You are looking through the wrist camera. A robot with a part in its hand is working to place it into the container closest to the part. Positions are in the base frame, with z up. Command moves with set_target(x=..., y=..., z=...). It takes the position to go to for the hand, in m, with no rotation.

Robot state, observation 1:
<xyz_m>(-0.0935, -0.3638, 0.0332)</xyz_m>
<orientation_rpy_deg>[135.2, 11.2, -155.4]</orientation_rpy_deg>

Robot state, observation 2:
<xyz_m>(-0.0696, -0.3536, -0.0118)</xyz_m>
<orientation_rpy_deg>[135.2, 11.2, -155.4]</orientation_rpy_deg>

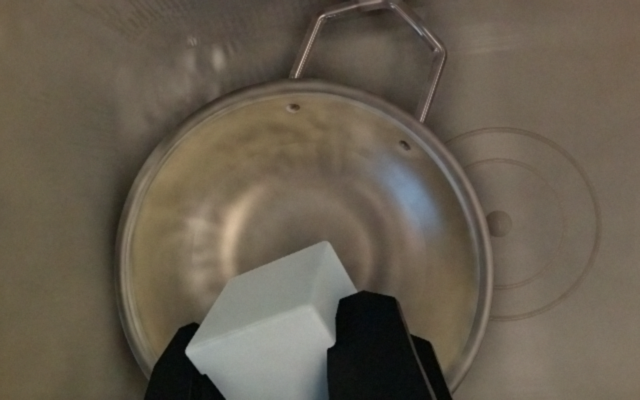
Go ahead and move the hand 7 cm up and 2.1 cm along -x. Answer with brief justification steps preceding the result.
Now at (-0.0696, -0.3536, -0.0118)
Move by (-0.0210, 0.0000, 0.0700)
x: -0.0696 - 0.0210 = -0.0906
y: -0.3536 + 0.0000 = -0.3536
z: -0.0118 + 0.0700 = 0.0582
Final answer: set_target(x=-0.0906, y=-0.3536, z=0.0582)
